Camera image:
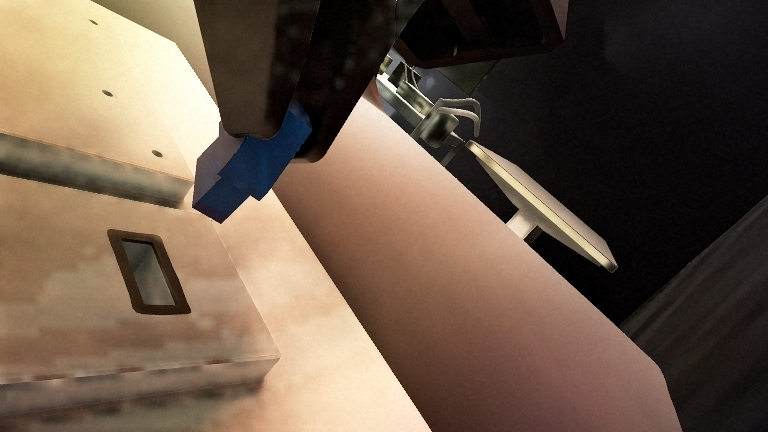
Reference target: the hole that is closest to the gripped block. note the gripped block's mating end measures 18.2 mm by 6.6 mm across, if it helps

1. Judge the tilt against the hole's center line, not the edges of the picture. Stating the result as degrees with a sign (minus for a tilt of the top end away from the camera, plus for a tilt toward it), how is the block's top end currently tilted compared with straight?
+2°
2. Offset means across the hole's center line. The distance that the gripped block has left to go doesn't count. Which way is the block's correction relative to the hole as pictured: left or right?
Left
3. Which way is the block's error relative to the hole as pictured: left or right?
Right
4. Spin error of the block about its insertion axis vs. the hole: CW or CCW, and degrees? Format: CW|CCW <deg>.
CW 21
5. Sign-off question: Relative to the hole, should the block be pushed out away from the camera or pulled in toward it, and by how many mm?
In toward the camera, 3.8 mm
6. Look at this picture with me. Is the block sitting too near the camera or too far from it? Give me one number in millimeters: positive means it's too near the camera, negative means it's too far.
-3.8 mm
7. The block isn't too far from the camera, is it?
Yes, it is.
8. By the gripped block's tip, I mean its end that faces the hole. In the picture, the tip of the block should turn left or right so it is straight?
right
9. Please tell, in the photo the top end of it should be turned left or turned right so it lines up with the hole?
left
